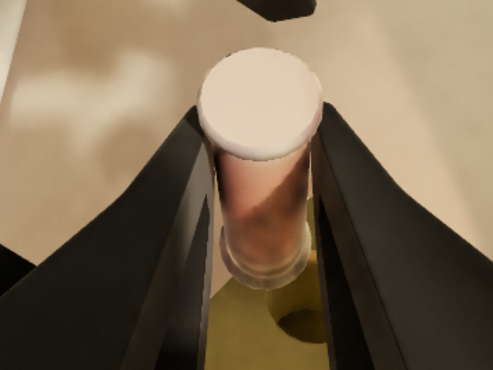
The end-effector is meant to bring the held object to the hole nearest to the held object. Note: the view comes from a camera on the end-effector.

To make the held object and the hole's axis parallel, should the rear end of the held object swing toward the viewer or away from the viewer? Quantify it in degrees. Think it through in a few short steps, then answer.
Leading end at x=265, y=244
50 mm back along its center line: x=260, y=105
If it were straight, that would be at x=265, y=63
The difference has a component of 39.0 px toward the viewer
At about 4.86 px/mm, that's 39.0 / 4.86 = 8.0 mm
Its rear end leans asin(8.0 / 50) = 9° that way, so its leading end points away from the viewer
Answer: away, 9 deg
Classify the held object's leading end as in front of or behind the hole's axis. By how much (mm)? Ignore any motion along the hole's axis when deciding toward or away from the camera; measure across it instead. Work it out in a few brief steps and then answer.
Leading end at x=265, y=244, hole at x=314, y=294
Gap along the axis ≈ 15.5 mm
Pushed straight in, it lands at x=265, y=284
Its miss has a component of 6.3 px away from the viewer
Scale that way ≈ 4.52 px/mm
Offset = 6.3 / 4.52 = 1.4 mm
Answer: behind, 1.4 mm
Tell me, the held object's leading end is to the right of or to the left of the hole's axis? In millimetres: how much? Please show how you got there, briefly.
Leading end at x=265, y=244, hole at x=314, y=294
Gap along the axis ≈ 15.5 mm
Pushed straight in, it lands at x=265, y=284
Its miss has a component of 49.0 px to the left
Scale that way ≈ 4.72 px/mm
Offset = 49.0 / 4.72 = 10.4 mm
Answer: left, 10.4 mm
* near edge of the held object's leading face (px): x=262, y=291
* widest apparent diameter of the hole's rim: 99 px
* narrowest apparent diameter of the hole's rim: 92 px
